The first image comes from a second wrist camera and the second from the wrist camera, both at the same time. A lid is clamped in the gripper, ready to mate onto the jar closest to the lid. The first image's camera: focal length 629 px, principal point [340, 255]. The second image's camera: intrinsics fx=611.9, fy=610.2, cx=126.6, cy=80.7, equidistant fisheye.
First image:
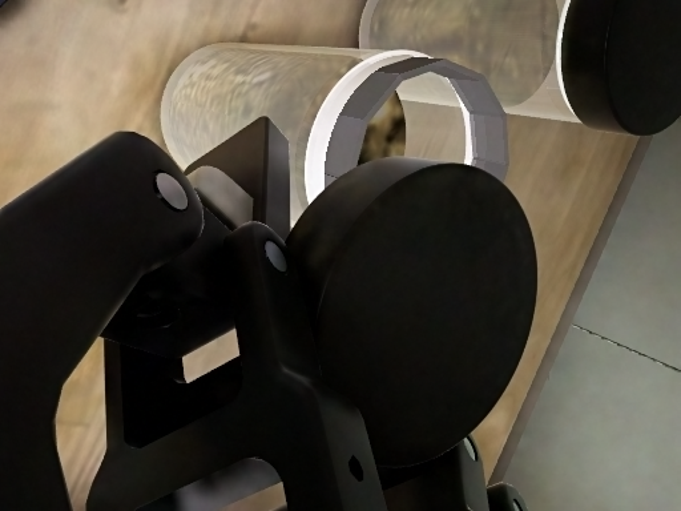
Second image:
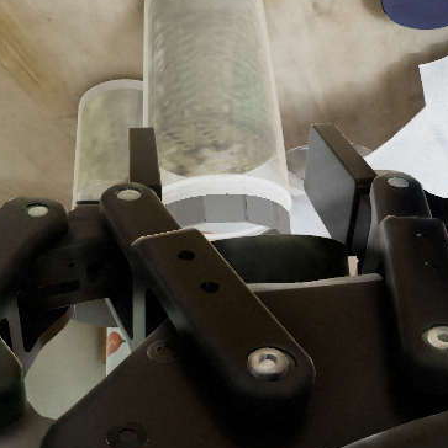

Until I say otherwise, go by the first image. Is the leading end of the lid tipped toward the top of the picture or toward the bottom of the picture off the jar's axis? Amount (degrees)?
5 deg down
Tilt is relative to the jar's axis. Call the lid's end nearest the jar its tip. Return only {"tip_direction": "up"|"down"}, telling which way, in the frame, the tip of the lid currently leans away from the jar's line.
{"tip_direction": "down"}
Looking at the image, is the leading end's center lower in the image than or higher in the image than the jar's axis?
lower
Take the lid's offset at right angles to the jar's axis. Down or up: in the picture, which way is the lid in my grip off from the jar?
down
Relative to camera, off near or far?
Near
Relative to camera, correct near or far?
Far
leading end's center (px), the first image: [388, 300]
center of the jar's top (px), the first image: [436, 172]
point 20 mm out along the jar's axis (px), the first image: [510, 191]
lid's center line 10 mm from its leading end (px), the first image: [427, 315]
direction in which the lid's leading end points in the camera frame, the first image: [-0.59, -0.20, 0.78]
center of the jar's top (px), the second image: [218, 249]
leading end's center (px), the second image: [246, 264]
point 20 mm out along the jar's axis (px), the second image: [221, 312]
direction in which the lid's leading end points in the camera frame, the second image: [-0.01, -0.85, 0.53]
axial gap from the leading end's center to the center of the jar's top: 1.5 cm
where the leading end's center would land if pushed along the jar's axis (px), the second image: [242, 208]
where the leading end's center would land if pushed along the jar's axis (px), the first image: [340, 274]
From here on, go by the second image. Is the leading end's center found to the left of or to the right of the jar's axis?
right
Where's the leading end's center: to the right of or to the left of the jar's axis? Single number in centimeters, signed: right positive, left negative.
0.8
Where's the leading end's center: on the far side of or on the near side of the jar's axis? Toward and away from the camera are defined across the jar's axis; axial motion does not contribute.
near side
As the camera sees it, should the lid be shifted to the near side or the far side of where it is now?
the far side
